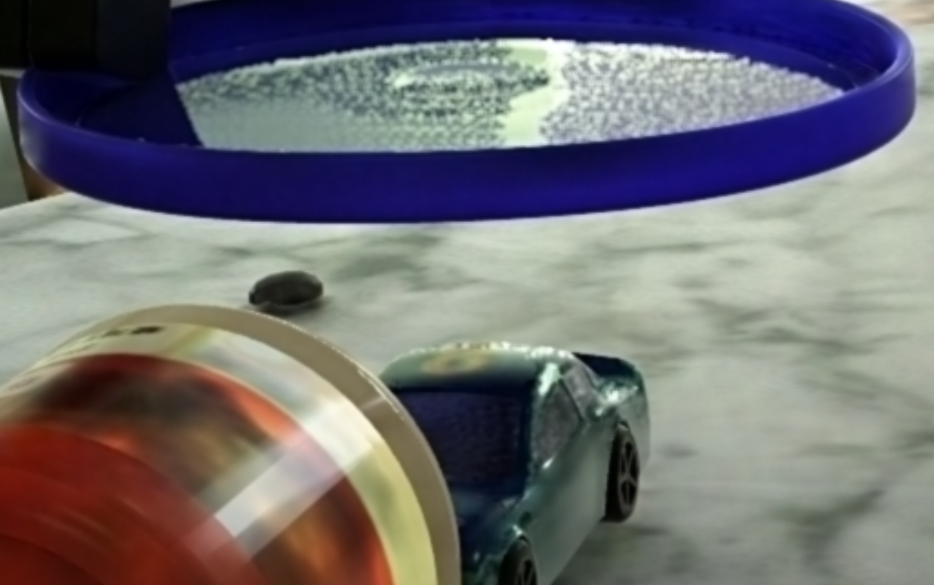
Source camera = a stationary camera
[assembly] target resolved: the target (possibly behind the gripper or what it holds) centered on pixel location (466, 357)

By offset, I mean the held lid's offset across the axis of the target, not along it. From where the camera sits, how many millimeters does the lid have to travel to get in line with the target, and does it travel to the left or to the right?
1.4 mm, to the left

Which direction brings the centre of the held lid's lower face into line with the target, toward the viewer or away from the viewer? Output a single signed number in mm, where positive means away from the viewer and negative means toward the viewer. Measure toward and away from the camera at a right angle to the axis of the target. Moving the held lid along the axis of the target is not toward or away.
1.0

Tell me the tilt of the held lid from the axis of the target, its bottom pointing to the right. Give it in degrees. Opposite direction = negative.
-0.9

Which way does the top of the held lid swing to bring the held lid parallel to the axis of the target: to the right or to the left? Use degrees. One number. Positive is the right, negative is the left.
-0.9

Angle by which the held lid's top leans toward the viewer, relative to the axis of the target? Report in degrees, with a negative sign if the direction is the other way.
1.4
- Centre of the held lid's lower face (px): (467, 124)
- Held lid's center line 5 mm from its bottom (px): (464, 74)
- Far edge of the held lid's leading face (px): (461, 35)
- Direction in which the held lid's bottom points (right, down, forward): [0.05, 0.96, 0.27]
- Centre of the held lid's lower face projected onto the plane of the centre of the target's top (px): (481, 359)
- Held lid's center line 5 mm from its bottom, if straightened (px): (464, 74)
